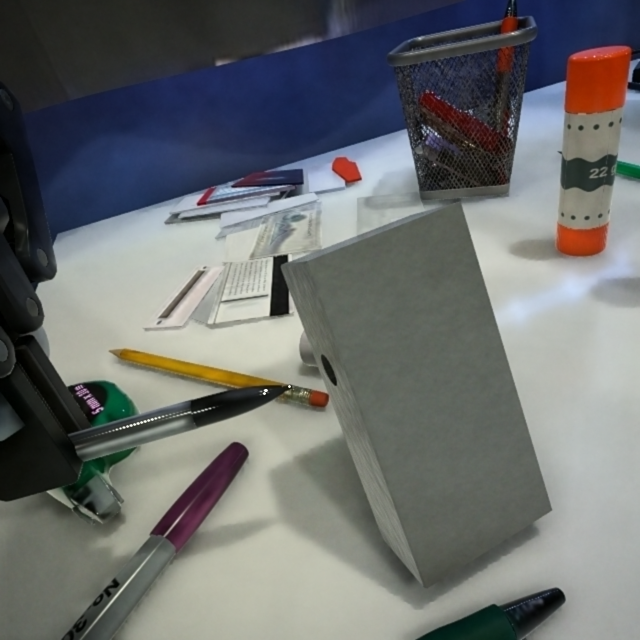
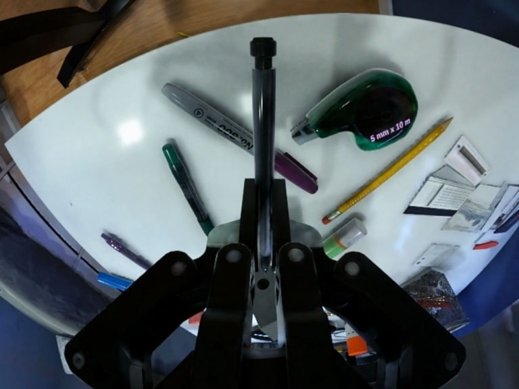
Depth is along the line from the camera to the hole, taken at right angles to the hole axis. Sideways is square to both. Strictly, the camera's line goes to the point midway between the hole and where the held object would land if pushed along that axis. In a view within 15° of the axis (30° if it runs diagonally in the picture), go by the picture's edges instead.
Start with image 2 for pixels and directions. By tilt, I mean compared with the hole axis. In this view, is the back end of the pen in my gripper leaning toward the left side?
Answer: No

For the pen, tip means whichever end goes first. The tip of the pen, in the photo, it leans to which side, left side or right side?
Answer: left

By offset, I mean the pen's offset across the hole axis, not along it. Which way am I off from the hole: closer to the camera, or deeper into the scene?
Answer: Deeper into the scene.

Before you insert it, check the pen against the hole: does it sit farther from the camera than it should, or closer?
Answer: Farther

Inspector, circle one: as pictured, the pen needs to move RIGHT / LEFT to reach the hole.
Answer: Left

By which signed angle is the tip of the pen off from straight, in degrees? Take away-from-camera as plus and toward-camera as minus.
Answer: +6°
